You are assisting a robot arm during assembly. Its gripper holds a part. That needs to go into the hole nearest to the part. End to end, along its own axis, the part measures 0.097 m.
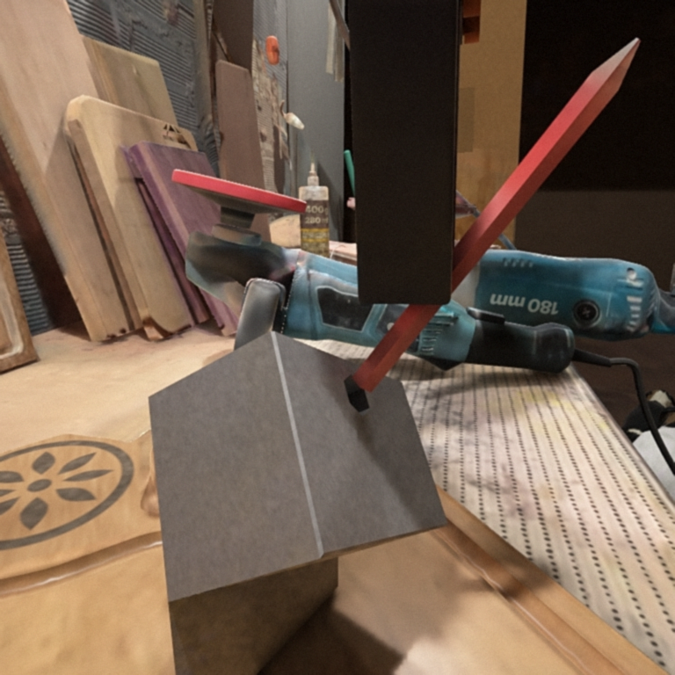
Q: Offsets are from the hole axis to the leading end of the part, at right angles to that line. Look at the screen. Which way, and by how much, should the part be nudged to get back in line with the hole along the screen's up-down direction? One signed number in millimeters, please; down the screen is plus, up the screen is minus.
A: +2.3 mm

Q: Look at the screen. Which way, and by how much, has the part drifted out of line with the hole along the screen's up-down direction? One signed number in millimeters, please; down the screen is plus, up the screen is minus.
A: -2.3 mm

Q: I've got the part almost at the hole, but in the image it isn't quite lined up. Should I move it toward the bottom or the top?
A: bottom

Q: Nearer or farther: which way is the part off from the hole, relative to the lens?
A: Farther

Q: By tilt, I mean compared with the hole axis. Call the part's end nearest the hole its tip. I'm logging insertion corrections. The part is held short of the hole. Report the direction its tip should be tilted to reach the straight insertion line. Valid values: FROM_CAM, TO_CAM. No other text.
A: TO_CAM

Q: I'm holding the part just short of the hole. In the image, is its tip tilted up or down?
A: Down
